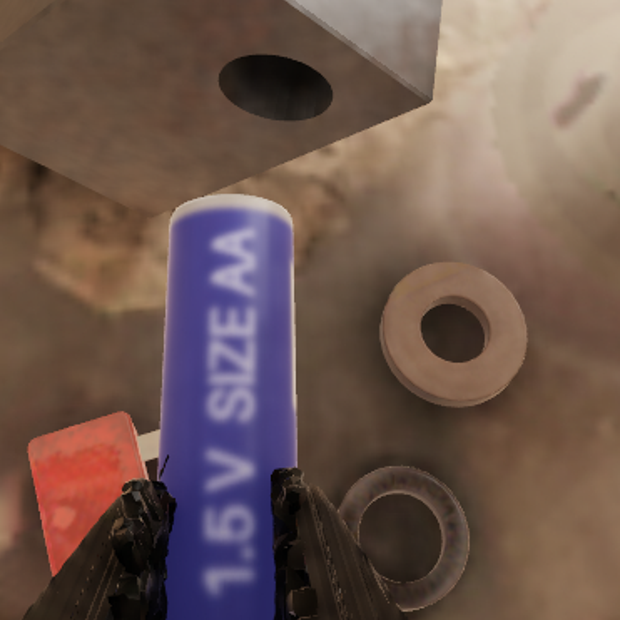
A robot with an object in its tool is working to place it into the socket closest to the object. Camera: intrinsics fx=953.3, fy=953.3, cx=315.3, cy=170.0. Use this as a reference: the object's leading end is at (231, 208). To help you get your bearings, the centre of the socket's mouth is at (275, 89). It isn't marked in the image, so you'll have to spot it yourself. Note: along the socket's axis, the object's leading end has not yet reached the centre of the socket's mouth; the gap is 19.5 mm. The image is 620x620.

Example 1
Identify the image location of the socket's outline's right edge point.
(332, 101)
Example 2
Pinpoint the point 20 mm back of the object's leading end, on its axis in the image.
(229, 367)
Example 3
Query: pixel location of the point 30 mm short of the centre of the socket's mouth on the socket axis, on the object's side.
(234, 295)
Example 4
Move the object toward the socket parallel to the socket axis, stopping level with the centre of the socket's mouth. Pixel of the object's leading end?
(258, 78)
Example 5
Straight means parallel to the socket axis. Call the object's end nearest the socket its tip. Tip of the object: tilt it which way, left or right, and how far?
10° to the right
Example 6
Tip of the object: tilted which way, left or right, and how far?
10° to the left
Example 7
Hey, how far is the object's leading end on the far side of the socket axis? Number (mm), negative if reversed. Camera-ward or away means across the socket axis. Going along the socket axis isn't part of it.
-2
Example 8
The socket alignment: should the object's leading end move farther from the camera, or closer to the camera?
farther
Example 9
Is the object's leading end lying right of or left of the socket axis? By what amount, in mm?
2 mm left
